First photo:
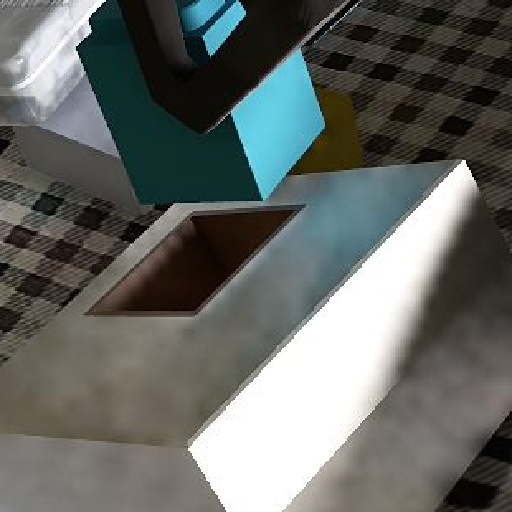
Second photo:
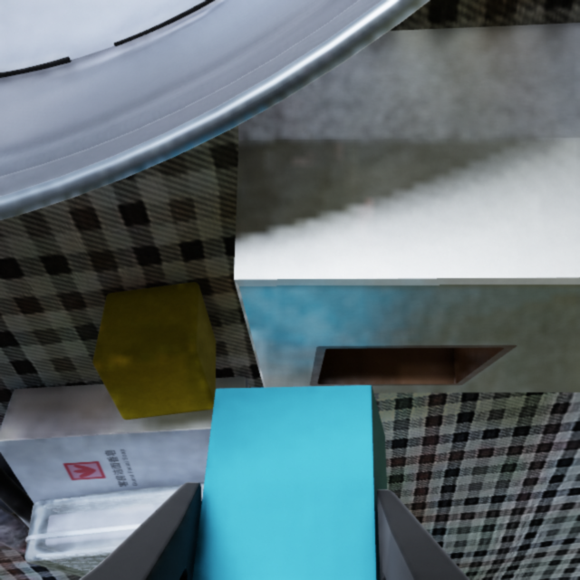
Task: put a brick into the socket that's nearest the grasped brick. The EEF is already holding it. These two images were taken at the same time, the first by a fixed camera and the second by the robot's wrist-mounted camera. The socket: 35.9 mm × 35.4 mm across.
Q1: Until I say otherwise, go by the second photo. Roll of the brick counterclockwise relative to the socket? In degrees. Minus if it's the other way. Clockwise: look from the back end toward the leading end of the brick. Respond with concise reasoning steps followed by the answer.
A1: Across its leading end, its midline runs from [236, 414] to [380, 411]
Matched to the socket, that would run from [232, 408] to [380, 417]
So it's rolled about 13° counterclockwise
So: 13
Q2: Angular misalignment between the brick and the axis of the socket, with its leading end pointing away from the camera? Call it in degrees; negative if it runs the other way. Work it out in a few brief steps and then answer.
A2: If it were straight, the brick would be seen about 81° from end-on
It's seen about 71° from end-on
Its back end leans 81 - 71 = 10° toward the camera, so its leading end points away from the camera
So: 10
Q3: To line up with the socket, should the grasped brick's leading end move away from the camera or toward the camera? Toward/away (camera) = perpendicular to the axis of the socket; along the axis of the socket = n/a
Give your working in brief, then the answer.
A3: The second photo: leading end at [306, 412], socket at [399, 368]
The first photo: leading end at [233, 165], socket at [193, 260]
Let g be the gap along the axis, d the offset away from the second photo's camera, and s the offset to the right in the second photo
s ≈ -21.0 mm
In the second photo it looks 8.8 mm out along the axis: 0.98 g + 0.22 d + 0.02 s = 8.8
In the first photo it looks 18.0 mm across the axis (right is positive): -0.64 d - 0.77 s = 18.0
Solving: g = 10.1 mm, d = -2.9 mm
So: away
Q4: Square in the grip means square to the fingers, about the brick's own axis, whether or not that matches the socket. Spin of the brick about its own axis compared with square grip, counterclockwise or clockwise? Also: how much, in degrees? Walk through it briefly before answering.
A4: Across its leading end, its midline runs from [236, 414] to [380, 411]
Square in the fingers, that would run from [232, 408] to [380, 417]
So it's rolled about 14° counterclockwise
So: counterclockwise, 14°
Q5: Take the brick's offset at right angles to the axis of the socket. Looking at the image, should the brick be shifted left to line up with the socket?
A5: No
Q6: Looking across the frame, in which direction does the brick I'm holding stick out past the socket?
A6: To the left.
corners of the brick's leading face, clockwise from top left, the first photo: [205, 131], [328, 123], [264, 202], [138, 207]
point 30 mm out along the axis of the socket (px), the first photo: [124, 144]
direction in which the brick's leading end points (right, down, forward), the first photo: [0.34, 0.82, 0.46]
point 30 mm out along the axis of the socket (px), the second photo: [409, 510]
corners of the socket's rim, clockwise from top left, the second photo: [323, 348], [504, 347], [458, 383], [317, 384]
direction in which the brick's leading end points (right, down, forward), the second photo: [0.06, -0.86, 0.51]
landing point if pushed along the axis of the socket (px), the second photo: [305, 367]
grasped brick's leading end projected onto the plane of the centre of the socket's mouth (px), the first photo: [254, 203]
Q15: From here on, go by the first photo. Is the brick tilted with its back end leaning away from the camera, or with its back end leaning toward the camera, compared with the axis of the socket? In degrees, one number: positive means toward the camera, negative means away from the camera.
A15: 6
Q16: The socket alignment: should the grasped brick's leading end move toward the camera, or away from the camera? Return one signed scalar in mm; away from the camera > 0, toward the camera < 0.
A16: -11.7
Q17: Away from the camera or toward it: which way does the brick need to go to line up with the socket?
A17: toward
